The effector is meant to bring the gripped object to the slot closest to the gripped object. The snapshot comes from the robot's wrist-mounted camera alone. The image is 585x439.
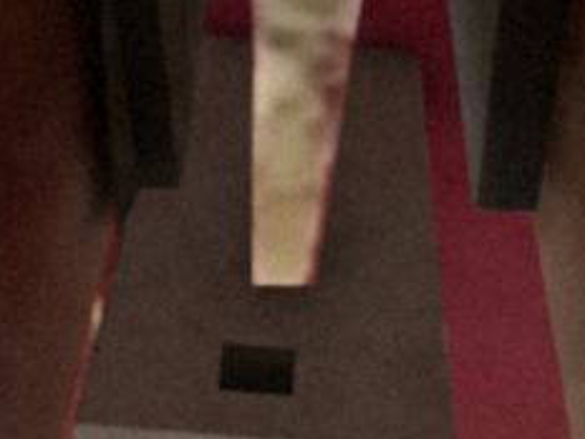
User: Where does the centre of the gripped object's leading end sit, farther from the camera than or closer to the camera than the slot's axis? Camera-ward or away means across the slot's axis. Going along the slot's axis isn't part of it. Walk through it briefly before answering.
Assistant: Leading end at (284, 267), slot at (257, 368)
Gap along the axis ≈ 14.4 mm
Pushed straight in, it lands at (277, 344)
Its miss has a component of 26.2 px farther from the camera
Scale that way ≈ 9.19 px/mm
Offset = 26.2 / 9.19 = 2.9 mm
Answer: Farther
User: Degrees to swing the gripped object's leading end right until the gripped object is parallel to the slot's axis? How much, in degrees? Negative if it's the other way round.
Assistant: -1
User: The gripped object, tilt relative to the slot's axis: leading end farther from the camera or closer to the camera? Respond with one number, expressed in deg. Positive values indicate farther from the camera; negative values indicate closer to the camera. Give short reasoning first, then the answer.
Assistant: Leading end at (284, 267)
30 mm back along its center line: (294, 126)
If it were straight, that would be at (302, 92)
The difference has a component of 32.6 px closer to the camera
At about 7.64 px/mm, that's 32.6 / 7.64 = 4.3 mm
Its back end leans asin(4.3 / 30) = 8° that way, so its leading end points farther from the camera
Answer: 8
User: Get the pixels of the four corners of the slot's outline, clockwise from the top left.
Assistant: (222, 342), (297, 349), (294, 396), (215, 389)
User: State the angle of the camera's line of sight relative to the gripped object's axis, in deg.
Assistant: 25
